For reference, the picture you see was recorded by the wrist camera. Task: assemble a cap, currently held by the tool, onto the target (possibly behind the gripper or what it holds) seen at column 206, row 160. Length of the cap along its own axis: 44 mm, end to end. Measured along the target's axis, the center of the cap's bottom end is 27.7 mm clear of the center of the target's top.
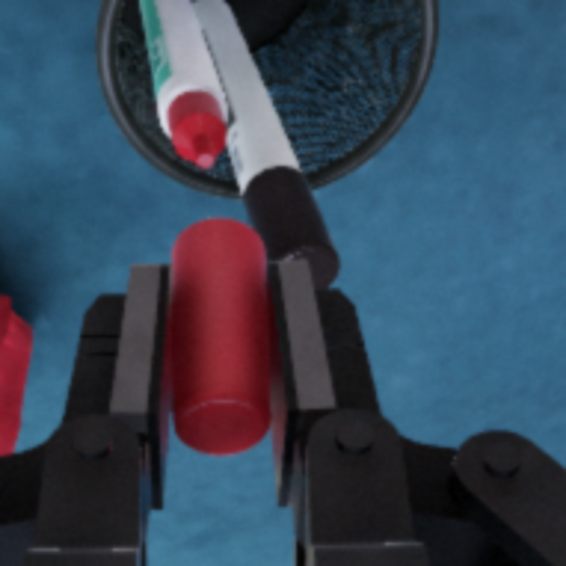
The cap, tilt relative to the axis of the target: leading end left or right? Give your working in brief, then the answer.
Leading end at (218, 256)
30 mm back along its center line: (221, 365)
If it were straight, that would be at (248, 360)
The difference has a component of 27.8 px left
At about 6.38 px/mm, that's 27.8 / 6.38 = 4.4 mm
Its tail end leans asin(4.4 / 30) = 8° that way, so its leading end points right
Answer: Right
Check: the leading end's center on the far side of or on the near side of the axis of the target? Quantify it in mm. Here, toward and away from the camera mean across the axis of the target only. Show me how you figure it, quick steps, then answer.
Leading end at (218, 256), target at (206, 160)
Gap along the axis ≈ 27.7 mm
Pushed straight on, it lands at (196, 183)
Its miss has a component of 18.9 px to the far side
Scale that way ≈ 4.04 px/mm
Offset = 18.9 / 4.04 = 4.7 mm
Answer: Far side, 4.7 mm
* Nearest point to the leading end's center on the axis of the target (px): (229, 231)
